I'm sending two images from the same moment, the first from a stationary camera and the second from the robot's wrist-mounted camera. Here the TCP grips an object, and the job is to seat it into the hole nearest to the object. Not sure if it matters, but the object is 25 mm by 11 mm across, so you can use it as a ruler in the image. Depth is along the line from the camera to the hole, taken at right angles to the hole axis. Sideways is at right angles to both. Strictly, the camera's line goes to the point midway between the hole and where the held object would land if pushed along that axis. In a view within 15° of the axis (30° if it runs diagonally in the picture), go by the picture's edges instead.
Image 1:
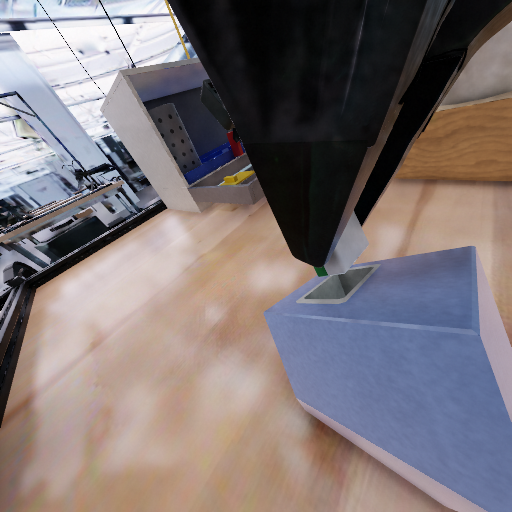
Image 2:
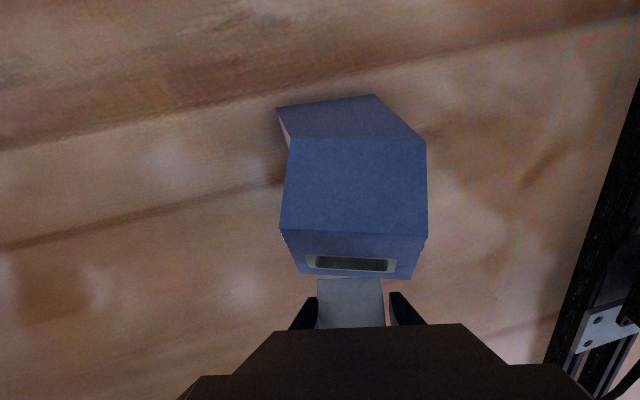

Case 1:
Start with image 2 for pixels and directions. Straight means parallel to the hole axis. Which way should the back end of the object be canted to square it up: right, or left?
It should be canted left.
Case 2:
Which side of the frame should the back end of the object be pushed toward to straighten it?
Left
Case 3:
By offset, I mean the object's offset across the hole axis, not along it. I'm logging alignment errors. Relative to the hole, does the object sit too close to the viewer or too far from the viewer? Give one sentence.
It sits too close to the viewer.
